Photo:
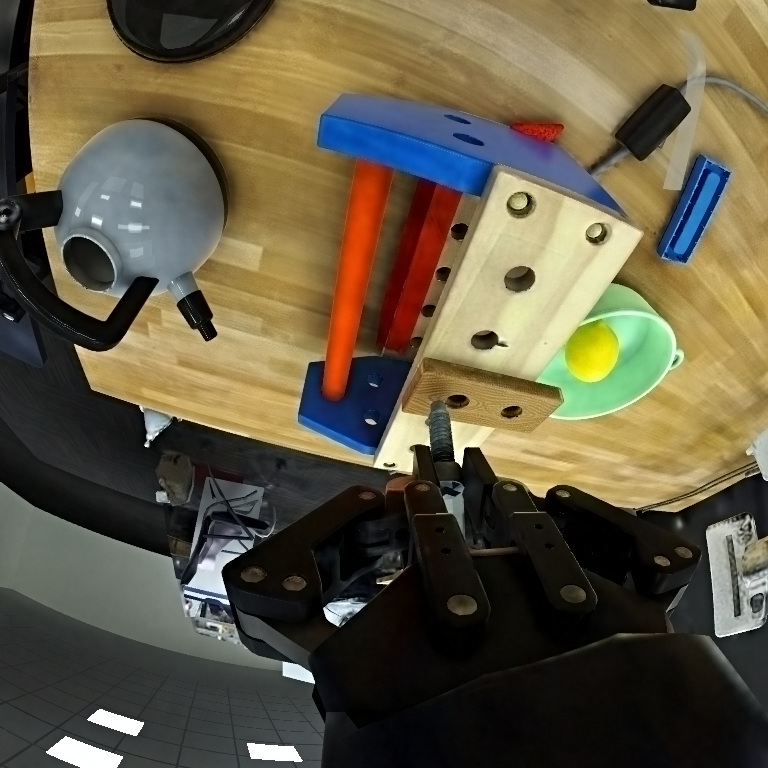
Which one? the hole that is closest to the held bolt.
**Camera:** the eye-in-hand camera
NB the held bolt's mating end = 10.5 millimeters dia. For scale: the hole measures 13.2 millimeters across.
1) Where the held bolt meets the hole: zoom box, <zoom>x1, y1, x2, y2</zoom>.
<zoom>390, 360, 500, 470</zoom>
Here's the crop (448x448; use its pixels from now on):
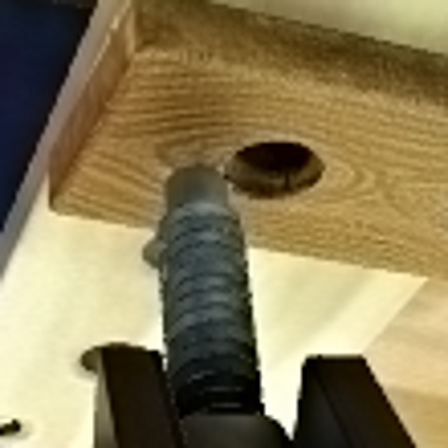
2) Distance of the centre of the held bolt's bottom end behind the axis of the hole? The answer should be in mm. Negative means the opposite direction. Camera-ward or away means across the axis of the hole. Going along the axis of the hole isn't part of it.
-7.5
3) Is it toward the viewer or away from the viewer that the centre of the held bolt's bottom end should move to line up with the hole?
away
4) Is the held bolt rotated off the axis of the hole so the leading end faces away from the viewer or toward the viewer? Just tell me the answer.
away
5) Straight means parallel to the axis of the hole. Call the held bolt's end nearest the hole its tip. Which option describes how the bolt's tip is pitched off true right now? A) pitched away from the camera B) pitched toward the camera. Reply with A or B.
A
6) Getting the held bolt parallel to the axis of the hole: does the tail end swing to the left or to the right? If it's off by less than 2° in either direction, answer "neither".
left
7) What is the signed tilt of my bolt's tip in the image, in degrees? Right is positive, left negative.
-2.6°
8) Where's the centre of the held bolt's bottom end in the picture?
[195, 184]
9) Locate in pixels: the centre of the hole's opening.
[272, 171]
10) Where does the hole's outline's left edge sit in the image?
[224, 174]
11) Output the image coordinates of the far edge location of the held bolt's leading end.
[197, 206]
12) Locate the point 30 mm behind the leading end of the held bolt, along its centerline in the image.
[212, 369]
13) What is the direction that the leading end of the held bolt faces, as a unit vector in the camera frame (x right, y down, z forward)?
[0.03, -0.69, 0.73]
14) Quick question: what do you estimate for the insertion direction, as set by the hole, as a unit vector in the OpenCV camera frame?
[0.04, -0.80, 0.60]
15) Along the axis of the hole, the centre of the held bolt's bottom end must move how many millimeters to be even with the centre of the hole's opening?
6.3 mm
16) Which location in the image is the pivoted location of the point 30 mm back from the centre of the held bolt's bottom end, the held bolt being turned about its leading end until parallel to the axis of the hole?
[203, 392]
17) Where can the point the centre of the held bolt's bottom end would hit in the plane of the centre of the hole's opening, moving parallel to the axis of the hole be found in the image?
[193, 145]
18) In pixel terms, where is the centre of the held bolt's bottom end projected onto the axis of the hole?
[276, 210]
